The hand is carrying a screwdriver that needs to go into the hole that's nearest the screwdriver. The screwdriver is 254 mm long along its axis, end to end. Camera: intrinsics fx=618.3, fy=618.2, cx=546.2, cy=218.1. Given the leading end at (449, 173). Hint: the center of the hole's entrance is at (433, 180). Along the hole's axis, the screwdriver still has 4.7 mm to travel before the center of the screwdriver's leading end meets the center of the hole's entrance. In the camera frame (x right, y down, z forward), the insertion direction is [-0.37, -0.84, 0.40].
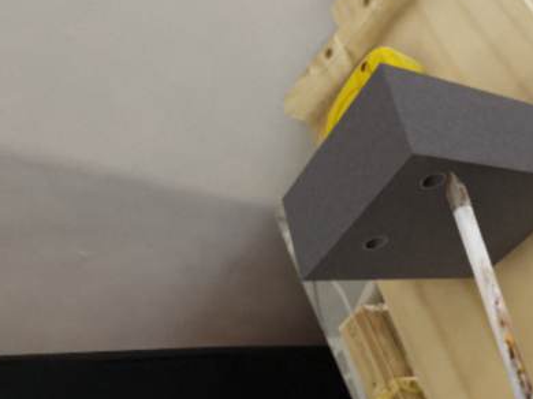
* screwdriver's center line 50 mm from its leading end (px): (508, 334)
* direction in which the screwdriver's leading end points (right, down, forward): [-0.36, -0.80, 0.47]
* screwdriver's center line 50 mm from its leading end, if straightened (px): (512, 338)
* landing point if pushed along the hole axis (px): (444, 160)

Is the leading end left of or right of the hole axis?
right

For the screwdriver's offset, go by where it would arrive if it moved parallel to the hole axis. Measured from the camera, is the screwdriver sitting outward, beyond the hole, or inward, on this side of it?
Inward

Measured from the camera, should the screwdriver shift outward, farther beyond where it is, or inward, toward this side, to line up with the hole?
Outward

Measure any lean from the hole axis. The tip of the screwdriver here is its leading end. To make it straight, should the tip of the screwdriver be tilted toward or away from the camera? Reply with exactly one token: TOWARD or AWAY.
TOWARD

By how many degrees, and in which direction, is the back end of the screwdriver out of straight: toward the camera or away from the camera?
4°, toward the camera
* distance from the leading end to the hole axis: 9.8 mm
